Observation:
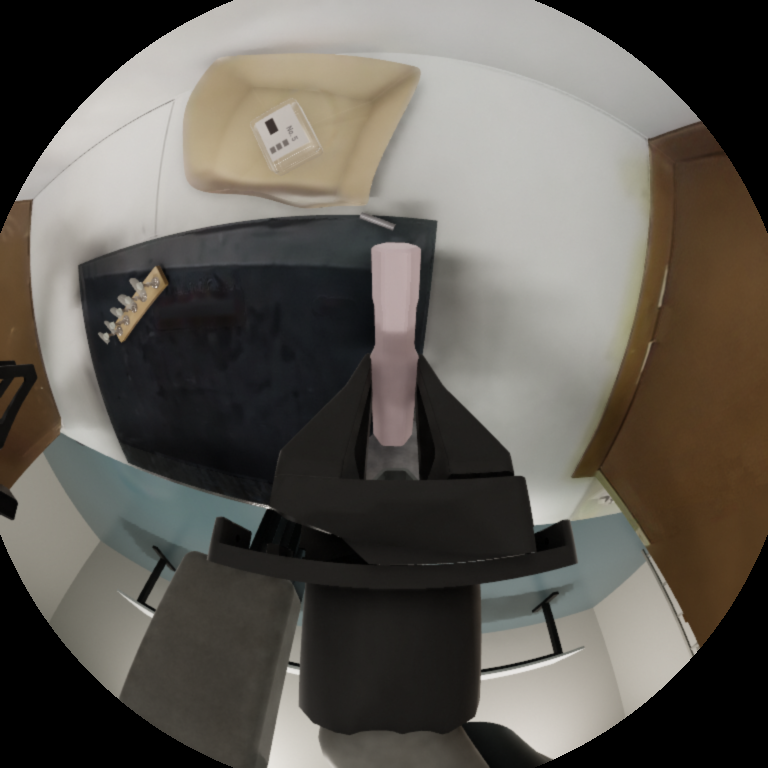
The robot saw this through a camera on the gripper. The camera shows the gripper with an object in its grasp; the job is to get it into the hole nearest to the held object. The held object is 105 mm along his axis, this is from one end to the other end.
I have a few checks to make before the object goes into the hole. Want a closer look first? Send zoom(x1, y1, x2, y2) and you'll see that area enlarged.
zoom(220, 320, 490, 590)
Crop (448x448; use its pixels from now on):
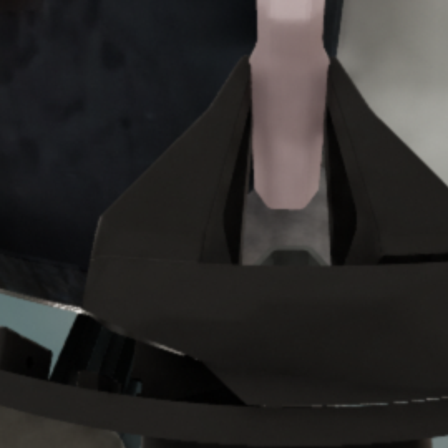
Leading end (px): x=286, y=189
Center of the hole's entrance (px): x=290, y=269
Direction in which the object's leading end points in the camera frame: [0.00, 0.79, 0.61]
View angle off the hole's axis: 45 deg
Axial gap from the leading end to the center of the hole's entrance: 39.4 mm
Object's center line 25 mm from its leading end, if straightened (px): x=284, y=126
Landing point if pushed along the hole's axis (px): x=289, y=269

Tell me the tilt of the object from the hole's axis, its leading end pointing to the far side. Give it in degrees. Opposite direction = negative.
+13
